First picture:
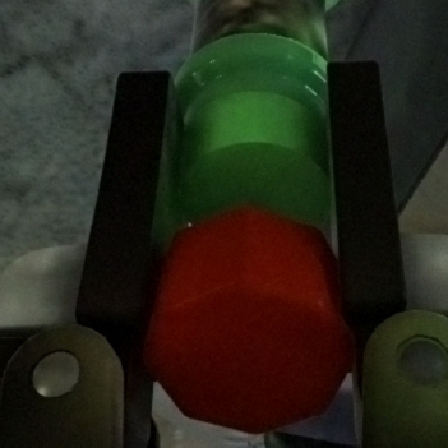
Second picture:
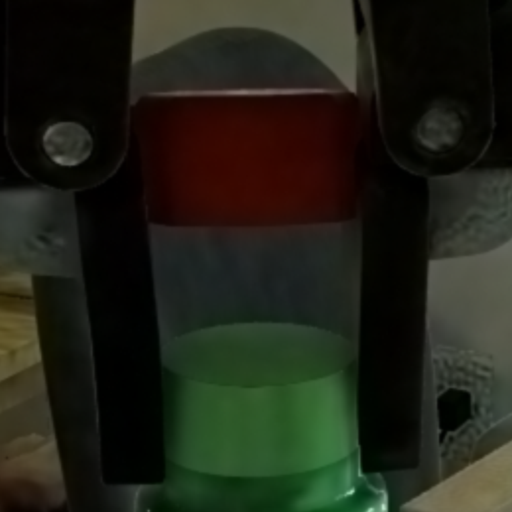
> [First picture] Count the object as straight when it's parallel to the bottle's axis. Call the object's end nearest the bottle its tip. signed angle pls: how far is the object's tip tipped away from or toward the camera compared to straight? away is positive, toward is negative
+11°
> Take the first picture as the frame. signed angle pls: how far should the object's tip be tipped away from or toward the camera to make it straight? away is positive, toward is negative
-11°
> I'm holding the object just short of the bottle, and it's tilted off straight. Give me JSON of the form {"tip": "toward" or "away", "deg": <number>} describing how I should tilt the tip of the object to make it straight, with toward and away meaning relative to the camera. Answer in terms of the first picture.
{"tip": "toward", "deg": 11}
